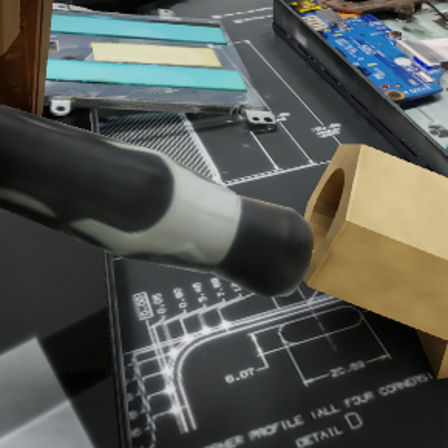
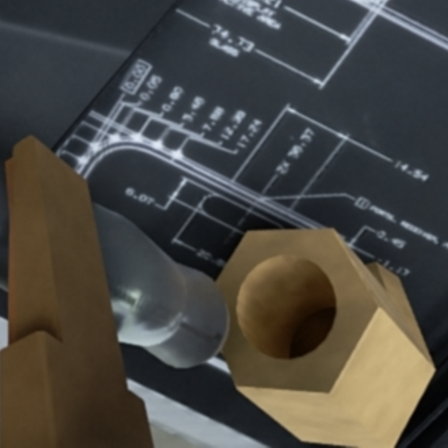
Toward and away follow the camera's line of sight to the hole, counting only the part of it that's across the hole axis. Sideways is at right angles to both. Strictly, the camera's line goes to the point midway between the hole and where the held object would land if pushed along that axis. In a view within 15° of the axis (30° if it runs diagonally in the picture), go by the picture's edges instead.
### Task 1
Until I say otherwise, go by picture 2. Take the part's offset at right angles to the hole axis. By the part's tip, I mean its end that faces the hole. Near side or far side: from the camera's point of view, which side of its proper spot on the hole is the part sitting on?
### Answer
Far side

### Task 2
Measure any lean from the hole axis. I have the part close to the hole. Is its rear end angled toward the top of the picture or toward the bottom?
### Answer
Bottom

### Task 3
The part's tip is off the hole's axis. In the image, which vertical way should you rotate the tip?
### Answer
Down

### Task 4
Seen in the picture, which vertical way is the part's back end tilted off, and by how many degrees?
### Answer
Down, 8°

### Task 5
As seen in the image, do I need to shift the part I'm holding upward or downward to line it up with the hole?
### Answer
upward

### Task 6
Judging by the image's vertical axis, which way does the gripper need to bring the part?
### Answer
Up
